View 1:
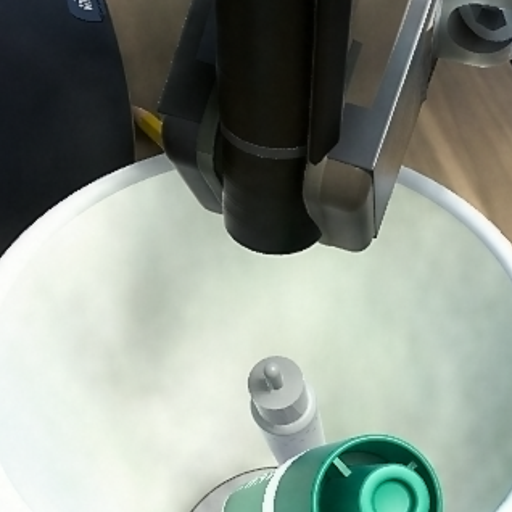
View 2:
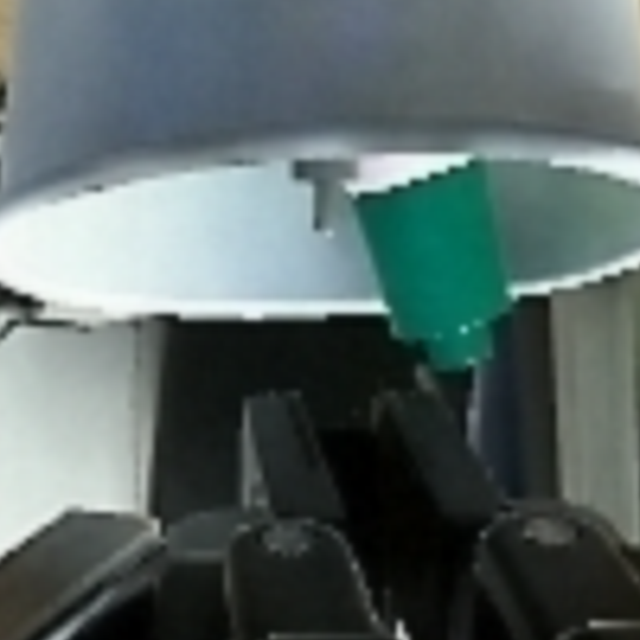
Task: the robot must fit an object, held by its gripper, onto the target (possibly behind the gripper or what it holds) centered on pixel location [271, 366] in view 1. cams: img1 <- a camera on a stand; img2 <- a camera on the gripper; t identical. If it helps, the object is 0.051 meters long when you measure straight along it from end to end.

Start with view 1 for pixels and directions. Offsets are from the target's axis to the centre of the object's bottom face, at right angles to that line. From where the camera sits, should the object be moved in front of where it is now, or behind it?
in front
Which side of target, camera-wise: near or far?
Far.
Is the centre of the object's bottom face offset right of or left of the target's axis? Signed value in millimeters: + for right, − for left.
+0.5
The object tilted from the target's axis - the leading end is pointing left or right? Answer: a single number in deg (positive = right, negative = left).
-1
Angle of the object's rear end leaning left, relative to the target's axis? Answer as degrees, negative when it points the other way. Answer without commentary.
-1
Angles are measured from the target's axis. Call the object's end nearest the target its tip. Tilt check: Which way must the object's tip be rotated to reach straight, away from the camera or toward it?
The tip must be rotated 3° away from the camera.
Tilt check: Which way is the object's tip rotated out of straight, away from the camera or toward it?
The tip is rotated 3° toward the camera.
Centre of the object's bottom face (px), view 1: [275, 219]
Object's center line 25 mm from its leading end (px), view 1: [279, 7]
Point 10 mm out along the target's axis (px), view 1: [271, 324]
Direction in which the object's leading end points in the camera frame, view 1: [-0.11, 0.56, 0.82]
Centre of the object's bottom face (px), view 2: [331, 437]
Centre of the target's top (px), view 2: [324, 234]
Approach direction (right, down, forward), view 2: [-0.04, -1.00, 0.02]
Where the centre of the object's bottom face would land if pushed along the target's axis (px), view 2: [323, 228]
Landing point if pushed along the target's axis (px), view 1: [274, 349]
